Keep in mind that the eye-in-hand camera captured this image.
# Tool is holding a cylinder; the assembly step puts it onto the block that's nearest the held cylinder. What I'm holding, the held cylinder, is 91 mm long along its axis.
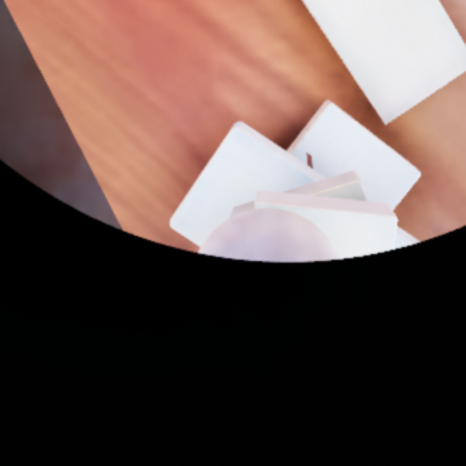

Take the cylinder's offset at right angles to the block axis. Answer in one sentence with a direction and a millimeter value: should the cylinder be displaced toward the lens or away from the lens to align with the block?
It should be displaced 0.7 mm away from the lens.

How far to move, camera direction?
0.7 mm away from the camera.

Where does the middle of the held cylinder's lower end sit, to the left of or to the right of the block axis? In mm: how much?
10.2 mm left

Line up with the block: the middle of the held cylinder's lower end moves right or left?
right

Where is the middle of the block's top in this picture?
(318, 280)

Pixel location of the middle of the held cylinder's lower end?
(267, 283)

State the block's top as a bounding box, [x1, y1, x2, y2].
[239, 201, 399, 358]

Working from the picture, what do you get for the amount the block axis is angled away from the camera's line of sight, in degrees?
16

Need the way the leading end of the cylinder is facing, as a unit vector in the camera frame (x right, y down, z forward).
[-0.03, -0.04, 1.00]

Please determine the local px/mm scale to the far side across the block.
4.8

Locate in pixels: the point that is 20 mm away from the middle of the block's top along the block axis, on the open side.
(322, 311)

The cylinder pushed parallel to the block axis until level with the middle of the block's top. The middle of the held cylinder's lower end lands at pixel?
(267, 279)
